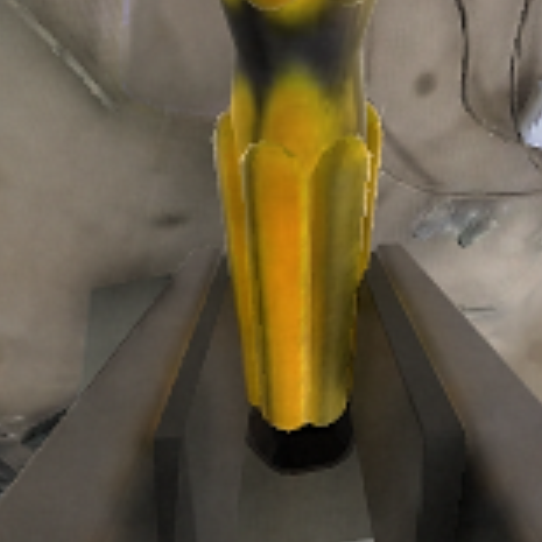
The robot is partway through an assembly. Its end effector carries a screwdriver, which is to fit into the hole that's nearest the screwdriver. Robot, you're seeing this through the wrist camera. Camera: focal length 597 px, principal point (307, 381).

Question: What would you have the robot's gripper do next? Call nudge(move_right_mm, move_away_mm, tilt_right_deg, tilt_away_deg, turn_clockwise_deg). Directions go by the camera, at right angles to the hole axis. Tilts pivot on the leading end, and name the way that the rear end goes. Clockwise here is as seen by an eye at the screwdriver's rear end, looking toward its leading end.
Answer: nudge(-0.2, 1.7, -6, 2, 0)
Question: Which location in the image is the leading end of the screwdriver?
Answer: (299, 395)
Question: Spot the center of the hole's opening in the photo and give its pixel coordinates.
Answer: (303, 422)
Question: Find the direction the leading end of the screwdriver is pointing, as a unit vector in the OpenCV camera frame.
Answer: [-0.01, 0.63, 0.77]
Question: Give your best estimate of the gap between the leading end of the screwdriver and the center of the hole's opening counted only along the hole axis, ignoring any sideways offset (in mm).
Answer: 10.3 mm
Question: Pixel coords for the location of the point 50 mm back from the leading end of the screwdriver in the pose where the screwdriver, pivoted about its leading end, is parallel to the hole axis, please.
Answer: (244, 105)
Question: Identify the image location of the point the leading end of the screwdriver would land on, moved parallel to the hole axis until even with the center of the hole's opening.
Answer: (305, 430)
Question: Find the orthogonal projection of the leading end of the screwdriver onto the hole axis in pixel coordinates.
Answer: (296, 388)
